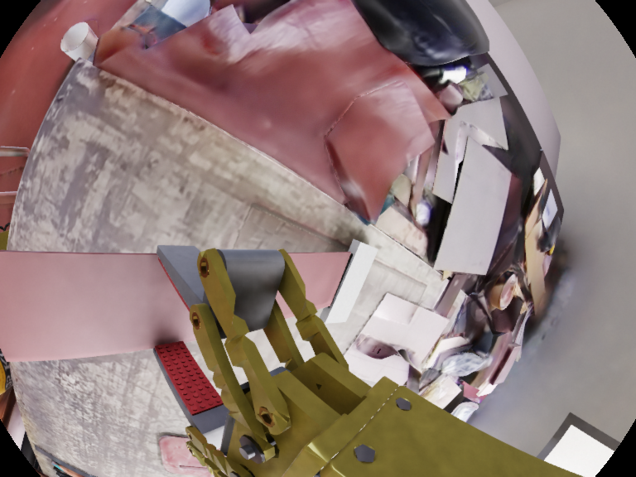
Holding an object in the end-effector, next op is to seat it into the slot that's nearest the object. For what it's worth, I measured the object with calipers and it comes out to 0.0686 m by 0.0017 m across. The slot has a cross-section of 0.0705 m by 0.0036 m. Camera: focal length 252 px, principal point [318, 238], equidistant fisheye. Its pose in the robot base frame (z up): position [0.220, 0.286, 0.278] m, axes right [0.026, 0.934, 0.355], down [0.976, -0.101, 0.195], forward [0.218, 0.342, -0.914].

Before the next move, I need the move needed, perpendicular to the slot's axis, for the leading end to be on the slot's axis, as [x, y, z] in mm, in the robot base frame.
[2.5, -3.3, -4.2]
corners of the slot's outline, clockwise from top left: [350, 252], [353, 254], [329, 309], [327, 307]
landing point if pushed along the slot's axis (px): [344, 280]

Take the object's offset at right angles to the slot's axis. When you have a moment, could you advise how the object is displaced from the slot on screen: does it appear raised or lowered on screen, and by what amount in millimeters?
Raised, 2.1 mm

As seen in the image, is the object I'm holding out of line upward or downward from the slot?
upward
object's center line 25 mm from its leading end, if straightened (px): [326, 277]

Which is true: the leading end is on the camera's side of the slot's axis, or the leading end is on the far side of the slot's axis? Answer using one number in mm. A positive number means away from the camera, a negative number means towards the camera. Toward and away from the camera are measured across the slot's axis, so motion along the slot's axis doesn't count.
-5.5

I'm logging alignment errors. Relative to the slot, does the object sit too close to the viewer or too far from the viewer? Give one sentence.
It sits too close to the viewer.

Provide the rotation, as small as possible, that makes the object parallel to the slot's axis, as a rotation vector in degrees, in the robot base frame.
[4, -6, -8]

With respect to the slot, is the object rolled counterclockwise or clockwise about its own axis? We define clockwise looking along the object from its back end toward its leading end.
clockwise
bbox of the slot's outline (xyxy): [327, 252, 353, 309]
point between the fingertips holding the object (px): [168, 301]
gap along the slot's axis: 8.2 mm

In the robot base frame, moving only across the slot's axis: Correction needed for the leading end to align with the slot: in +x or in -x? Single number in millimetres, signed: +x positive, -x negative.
2.5
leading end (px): [340, 279]

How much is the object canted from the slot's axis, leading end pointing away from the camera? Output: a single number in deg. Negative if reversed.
3

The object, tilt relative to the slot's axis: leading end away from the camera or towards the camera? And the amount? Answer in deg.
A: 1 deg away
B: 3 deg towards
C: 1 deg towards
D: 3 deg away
D
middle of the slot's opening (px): [340, 281]
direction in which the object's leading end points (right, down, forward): [0.61, 0.03, 0.79]
